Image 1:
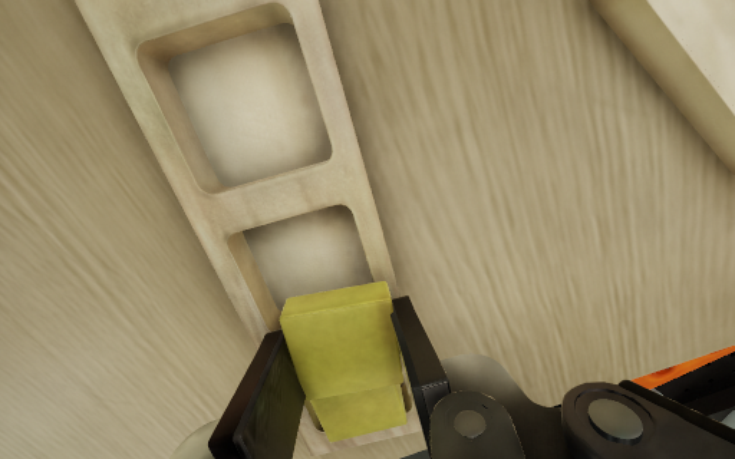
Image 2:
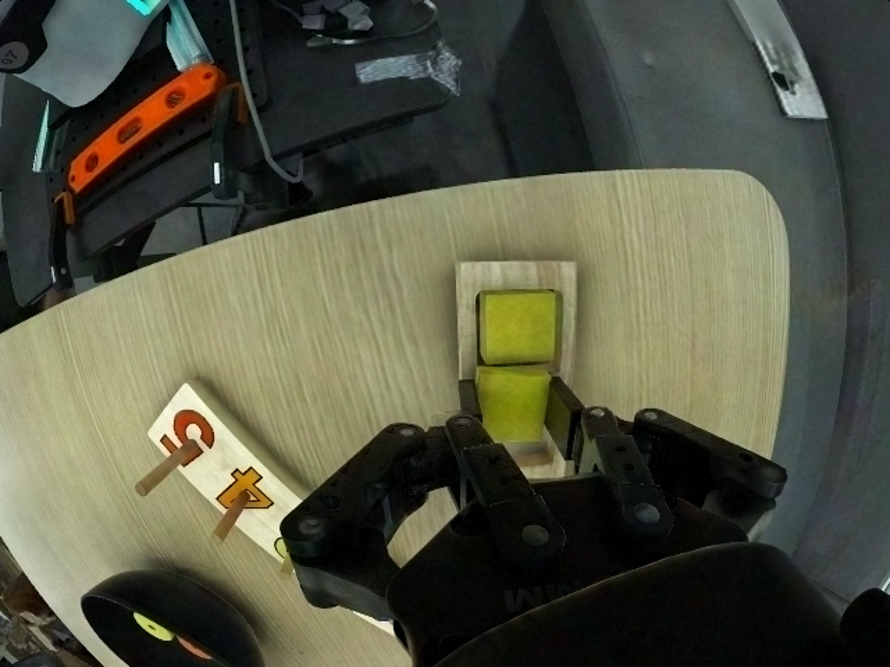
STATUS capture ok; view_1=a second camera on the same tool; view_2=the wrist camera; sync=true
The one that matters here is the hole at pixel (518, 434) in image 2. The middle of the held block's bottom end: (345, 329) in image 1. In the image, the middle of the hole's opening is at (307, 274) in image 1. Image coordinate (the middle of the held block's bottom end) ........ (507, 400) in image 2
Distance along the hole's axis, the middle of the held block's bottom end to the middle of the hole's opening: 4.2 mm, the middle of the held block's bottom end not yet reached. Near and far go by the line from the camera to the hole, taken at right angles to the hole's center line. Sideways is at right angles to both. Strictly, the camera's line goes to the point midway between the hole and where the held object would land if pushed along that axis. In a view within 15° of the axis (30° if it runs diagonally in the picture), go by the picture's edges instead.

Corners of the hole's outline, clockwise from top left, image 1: (222, 236), (349, 200), (381, 308), (271, 337)
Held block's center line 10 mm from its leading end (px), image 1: (345, 352)
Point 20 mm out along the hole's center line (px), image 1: (294, 312)
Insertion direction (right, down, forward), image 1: [-0.05, -0.32, 0.95]
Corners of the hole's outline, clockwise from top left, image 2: (477, 401), (559, 395), (553, 464), (477, 471)
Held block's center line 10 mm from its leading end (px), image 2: (511, 408)
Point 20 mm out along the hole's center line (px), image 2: (528, 455)
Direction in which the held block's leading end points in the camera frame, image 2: [-0.03, -0.21, 0.98]
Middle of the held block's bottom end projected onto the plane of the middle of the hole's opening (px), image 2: (505, 396)
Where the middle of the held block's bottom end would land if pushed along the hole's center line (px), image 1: (345, 320)

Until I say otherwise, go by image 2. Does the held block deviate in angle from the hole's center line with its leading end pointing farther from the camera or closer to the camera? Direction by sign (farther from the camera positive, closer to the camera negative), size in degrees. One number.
1

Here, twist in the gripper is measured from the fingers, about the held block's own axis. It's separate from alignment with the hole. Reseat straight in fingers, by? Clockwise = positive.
-6°

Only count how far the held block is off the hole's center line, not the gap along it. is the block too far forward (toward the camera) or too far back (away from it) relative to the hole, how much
too far forward, 21.5 mm

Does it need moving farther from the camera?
Yes.

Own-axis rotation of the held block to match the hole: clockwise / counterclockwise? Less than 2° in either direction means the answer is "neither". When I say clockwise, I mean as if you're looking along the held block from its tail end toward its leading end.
Counterclockwise

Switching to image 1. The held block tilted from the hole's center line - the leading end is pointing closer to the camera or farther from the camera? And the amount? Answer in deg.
0°
